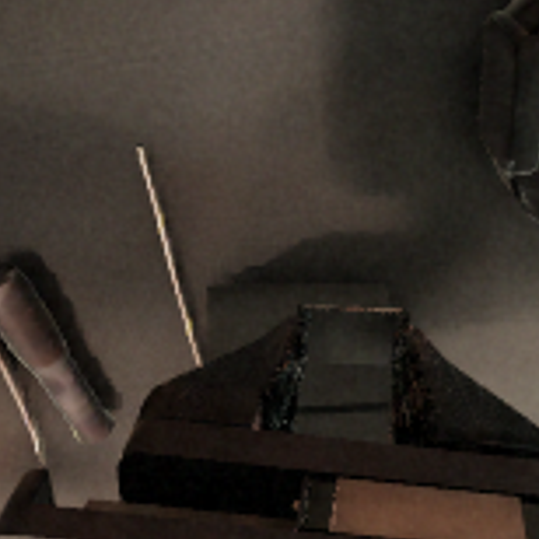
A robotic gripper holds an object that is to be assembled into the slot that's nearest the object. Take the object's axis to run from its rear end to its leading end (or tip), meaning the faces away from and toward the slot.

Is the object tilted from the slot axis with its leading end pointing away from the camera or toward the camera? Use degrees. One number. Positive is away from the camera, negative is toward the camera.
0
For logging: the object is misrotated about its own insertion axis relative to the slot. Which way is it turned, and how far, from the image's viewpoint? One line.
clockwise 5 degrees
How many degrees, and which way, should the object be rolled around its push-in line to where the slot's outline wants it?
5° counterclockwise.
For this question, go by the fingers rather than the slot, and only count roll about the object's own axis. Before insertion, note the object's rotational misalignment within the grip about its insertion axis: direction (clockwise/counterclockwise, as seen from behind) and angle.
Counterclockwise, 7°
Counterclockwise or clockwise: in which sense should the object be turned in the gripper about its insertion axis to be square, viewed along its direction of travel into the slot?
Clockwise
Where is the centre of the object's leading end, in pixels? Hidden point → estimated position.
(349, 363)
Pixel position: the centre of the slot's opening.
(344, 408)
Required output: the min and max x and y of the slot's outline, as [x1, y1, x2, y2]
[290, 402, 397, 415]
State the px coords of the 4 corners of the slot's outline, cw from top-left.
(290, 407), (395, 402), (397, 410), (291, 415)
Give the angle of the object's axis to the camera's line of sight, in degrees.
48
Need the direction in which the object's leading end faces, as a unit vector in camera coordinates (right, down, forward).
[-0.11, 0.78, 0.62]
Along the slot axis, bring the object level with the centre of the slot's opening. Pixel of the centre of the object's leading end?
(343, 409)
